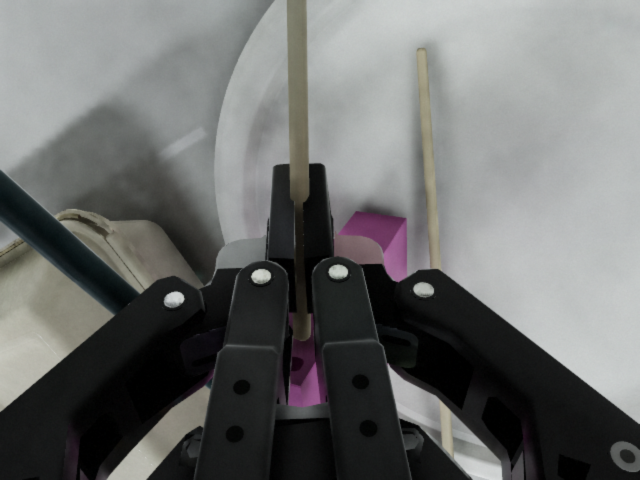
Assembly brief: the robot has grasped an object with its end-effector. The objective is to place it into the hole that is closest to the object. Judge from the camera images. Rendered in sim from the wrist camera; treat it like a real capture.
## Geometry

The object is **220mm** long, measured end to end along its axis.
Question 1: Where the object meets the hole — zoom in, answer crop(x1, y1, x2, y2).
crop(190, 250, 350, 410)
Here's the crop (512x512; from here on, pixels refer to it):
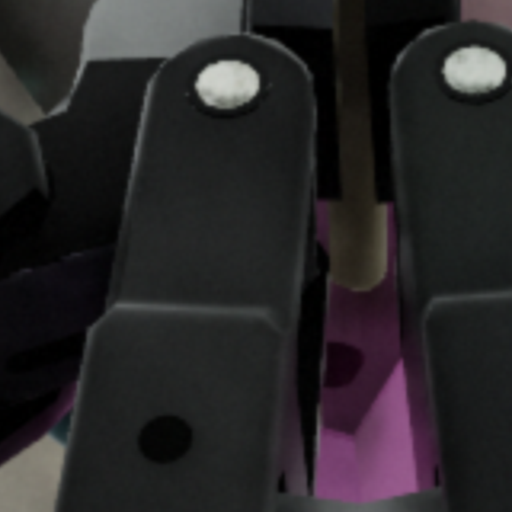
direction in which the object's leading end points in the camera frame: [0.00, 0.94, 0.35]
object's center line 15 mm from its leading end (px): (356, 127)
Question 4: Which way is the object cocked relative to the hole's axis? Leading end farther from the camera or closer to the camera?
closer
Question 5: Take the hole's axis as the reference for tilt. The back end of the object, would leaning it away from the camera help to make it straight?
No
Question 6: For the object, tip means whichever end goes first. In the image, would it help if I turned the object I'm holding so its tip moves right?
Yes
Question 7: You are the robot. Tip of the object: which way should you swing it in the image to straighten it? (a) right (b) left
a
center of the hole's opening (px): (330, 364)
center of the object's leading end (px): (358, 279)
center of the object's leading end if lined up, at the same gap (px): (329, 354)
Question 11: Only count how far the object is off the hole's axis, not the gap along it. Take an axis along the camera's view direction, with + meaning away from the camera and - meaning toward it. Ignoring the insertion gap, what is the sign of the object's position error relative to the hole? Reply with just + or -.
+
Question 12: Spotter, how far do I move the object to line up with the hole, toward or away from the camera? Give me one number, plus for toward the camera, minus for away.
+9 mm
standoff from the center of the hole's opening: 1 mm
